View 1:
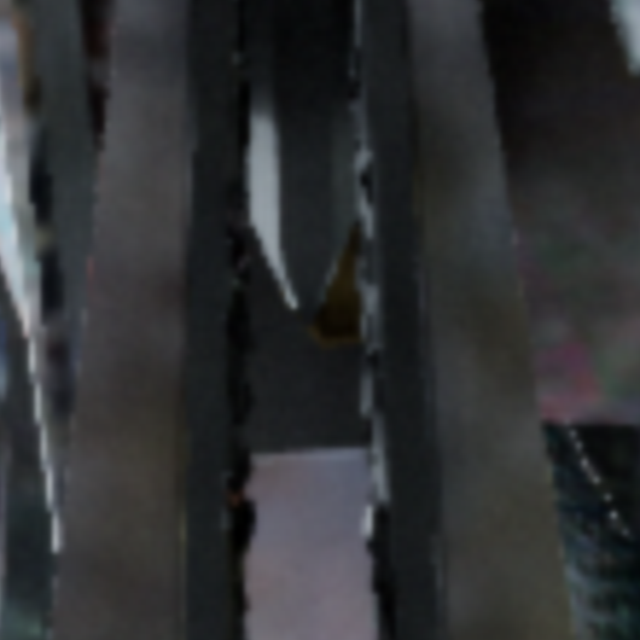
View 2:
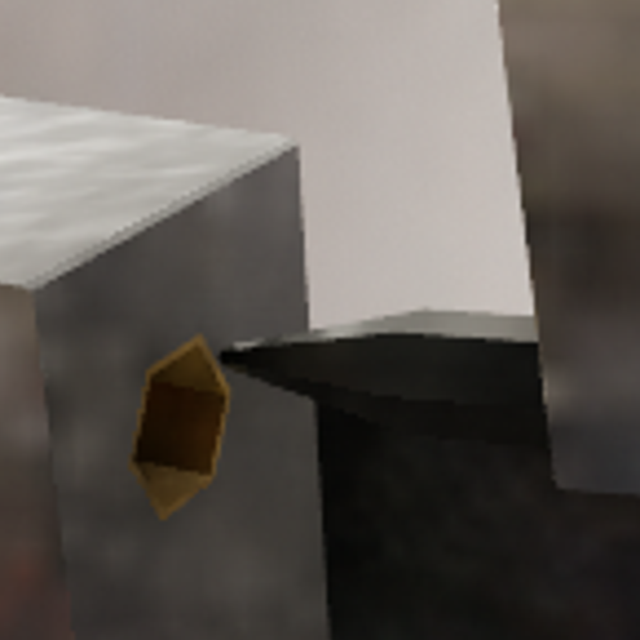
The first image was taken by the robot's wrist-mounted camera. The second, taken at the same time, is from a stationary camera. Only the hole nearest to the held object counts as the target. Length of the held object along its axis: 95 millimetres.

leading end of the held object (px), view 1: [307, 320]
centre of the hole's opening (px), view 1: [352, 285]
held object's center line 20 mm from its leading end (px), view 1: [303, 169]
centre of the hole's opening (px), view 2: [181, 427]
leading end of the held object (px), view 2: [221, 356]
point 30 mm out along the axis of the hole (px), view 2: [622, 513]
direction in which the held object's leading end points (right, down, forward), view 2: [-0.94, -0.06, 0.34]
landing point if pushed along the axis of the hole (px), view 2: [210, 354]
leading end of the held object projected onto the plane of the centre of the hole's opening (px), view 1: [307, 326]

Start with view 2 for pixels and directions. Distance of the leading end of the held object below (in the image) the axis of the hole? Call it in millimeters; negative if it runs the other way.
-4.8

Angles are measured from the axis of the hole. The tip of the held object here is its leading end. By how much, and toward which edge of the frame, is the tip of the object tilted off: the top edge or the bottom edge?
5° toward the bottom edge

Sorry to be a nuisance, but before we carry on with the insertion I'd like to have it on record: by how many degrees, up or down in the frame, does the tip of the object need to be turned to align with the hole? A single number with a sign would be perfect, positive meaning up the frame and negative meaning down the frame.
+5°

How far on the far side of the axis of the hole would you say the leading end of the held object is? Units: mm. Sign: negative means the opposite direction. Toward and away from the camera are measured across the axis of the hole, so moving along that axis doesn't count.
1.7

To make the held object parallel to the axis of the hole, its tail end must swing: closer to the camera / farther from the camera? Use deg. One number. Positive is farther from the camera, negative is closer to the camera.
2

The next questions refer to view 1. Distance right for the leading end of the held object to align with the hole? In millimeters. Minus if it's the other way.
3.6
